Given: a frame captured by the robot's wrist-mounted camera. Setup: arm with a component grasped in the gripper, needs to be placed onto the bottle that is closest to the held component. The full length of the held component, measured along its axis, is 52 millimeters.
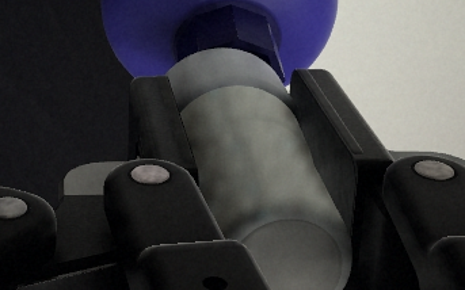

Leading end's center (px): (217, 111)
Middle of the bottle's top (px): (232, 79)
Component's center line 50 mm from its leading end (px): (283, 263)
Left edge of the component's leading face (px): (149, 125)
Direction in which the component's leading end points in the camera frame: [-0.03, -0.32, 0.95]
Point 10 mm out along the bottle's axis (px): (239, 115)
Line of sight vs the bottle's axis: 41.2 degrees
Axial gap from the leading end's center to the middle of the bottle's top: 10.5 mm
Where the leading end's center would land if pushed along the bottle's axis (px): (211, 74)

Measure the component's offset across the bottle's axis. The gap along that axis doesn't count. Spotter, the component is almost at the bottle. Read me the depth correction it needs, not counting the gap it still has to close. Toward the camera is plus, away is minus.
-2.3 mm

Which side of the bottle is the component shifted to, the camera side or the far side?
The camera side, 2.3 mm.

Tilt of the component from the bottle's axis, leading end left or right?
Left

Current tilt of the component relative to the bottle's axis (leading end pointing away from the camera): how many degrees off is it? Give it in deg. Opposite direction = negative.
17.6
